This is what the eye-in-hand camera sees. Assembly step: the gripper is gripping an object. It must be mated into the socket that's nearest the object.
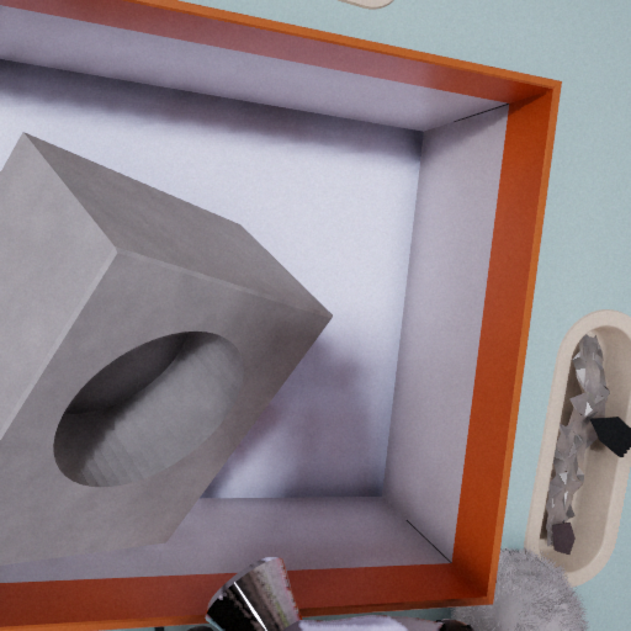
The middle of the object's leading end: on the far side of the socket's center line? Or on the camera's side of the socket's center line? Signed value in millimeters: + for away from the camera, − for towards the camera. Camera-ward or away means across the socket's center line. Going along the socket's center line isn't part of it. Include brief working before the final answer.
Leading end at (241, 583), socket at (156, 412)
Gap along the axis ≈ 35.4 mm
Pushed straight in, it lands at (129, 412)
Its miss has a component of 14.8 px towards the camera
Scale that way ≈ 3.4 px/mm
Offset = 14.8 / 3.4 = 4.4 mm
So: -4.4
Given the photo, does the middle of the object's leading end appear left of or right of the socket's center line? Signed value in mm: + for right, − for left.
-3.6
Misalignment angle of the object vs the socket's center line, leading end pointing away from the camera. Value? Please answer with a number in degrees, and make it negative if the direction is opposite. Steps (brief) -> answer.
If it were straight, the object would be seen about 70° from end-on
It's seen about 75° from end-on
Its rear end leans 75 - 70 = 5° away from the camera, so its leading end points towards the camera
So: -5
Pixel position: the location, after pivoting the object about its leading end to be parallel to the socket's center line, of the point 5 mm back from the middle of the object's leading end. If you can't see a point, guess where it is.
(261, 613)
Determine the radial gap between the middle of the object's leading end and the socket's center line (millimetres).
5.7 mm
